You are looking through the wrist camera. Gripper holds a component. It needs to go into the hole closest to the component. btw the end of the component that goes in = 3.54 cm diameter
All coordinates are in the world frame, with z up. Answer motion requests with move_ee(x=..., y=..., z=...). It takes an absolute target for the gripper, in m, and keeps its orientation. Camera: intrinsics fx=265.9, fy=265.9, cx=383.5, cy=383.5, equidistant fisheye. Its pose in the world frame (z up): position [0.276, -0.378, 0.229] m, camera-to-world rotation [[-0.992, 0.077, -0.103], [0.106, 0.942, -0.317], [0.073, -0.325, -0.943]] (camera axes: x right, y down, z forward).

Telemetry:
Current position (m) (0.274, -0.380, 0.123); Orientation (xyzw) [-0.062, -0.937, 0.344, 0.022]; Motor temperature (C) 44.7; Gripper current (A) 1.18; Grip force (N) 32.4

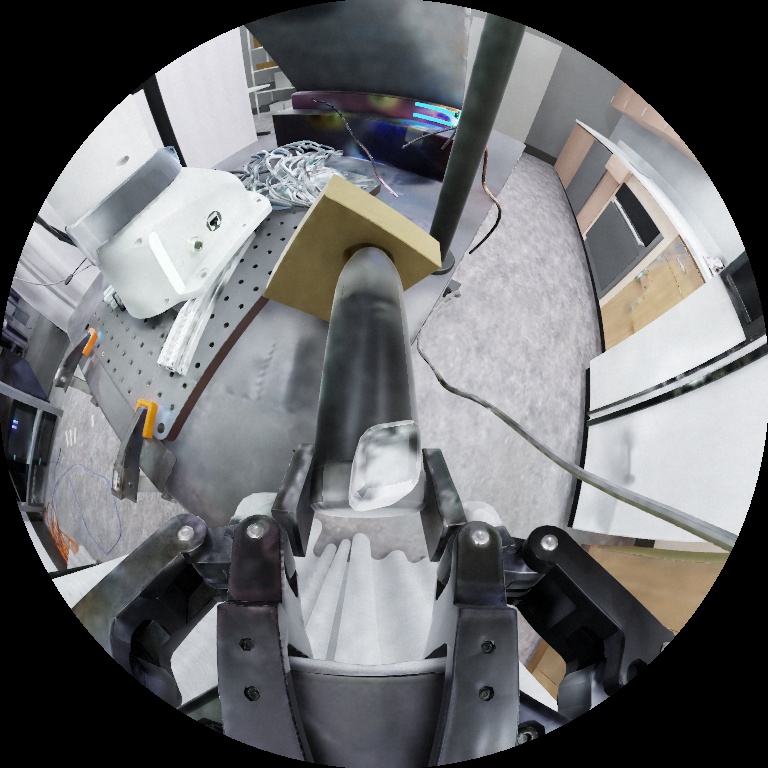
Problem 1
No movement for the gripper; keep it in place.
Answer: move_ee(x=0.274, y=-0.380, z=0.123)
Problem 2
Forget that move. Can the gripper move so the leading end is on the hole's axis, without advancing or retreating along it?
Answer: move_ee(x=0.276, y=-0.380, z=0.119)
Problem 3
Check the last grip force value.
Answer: 32.4 N
